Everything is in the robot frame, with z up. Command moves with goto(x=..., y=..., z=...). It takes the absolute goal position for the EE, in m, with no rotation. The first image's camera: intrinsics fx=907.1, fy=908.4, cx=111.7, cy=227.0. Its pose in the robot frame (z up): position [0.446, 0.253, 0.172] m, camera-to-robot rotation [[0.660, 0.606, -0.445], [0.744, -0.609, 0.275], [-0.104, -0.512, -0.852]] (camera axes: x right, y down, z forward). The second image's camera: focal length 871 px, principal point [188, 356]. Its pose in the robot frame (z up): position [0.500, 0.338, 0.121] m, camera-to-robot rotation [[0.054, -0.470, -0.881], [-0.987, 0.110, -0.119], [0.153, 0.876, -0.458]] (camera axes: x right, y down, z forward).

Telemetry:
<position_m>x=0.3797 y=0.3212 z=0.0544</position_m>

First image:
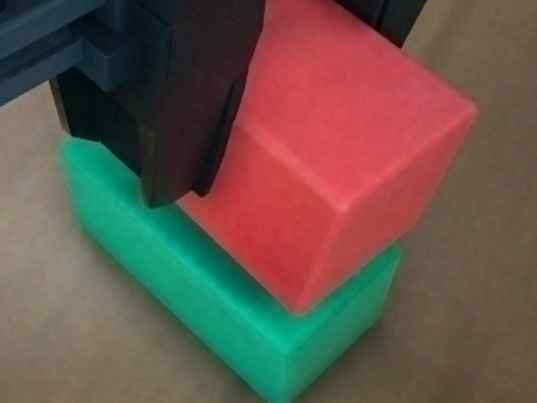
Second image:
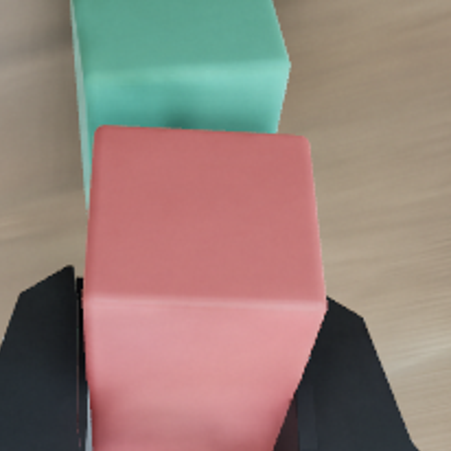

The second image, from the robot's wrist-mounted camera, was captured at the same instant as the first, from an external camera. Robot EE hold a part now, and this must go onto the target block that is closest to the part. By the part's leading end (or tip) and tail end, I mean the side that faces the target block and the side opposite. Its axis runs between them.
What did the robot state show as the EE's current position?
x=0.3797 y=0.3212 z=0.0544

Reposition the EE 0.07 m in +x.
goto(x=0.4497, y=0.3212, z=0.0544)

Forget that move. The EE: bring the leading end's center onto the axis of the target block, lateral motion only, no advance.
goto(x=0.3792, y=0.3204, z=0.0544)
